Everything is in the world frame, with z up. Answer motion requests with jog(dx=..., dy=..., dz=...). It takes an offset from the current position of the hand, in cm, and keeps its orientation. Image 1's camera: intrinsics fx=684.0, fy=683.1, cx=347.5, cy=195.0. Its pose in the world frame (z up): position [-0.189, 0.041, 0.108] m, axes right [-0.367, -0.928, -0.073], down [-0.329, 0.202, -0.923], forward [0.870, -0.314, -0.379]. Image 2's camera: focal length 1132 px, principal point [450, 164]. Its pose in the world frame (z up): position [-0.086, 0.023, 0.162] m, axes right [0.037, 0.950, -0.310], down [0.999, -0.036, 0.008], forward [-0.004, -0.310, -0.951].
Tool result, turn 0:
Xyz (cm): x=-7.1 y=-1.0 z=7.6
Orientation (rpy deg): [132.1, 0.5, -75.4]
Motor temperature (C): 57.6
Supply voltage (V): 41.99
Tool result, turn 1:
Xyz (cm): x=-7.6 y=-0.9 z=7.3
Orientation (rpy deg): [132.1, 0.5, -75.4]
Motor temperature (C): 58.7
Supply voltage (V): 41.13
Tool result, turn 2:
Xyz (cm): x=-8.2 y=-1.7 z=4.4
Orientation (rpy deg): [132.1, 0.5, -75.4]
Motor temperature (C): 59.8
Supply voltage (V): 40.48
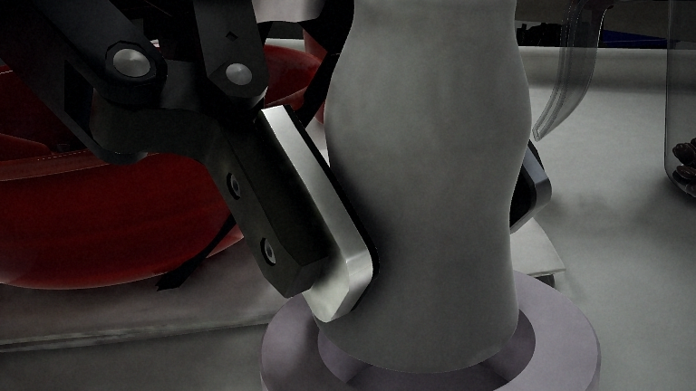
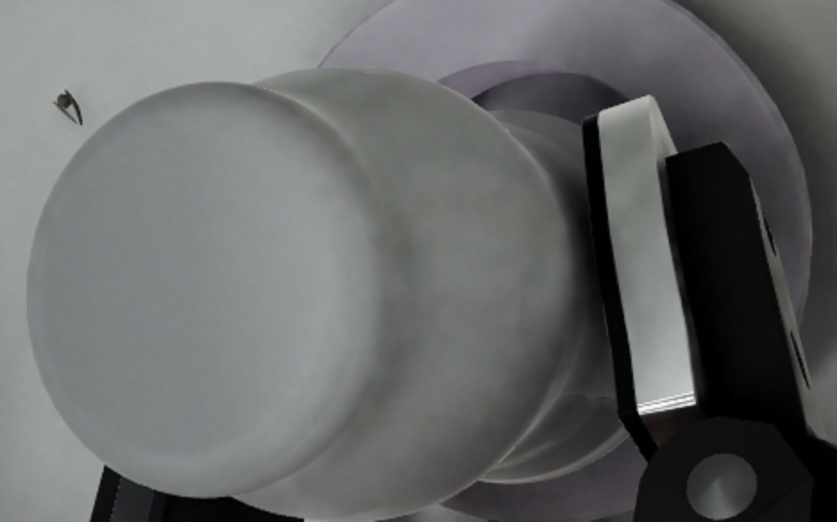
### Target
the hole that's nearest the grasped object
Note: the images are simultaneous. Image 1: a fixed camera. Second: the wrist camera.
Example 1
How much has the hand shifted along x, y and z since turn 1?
x=-0.6 y=-0.8 z=-2.9
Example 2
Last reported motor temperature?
59.8 C
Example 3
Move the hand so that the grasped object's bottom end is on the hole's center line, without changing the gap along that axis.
jog(dx=-0.6, dy=0.0, dz=0.0)
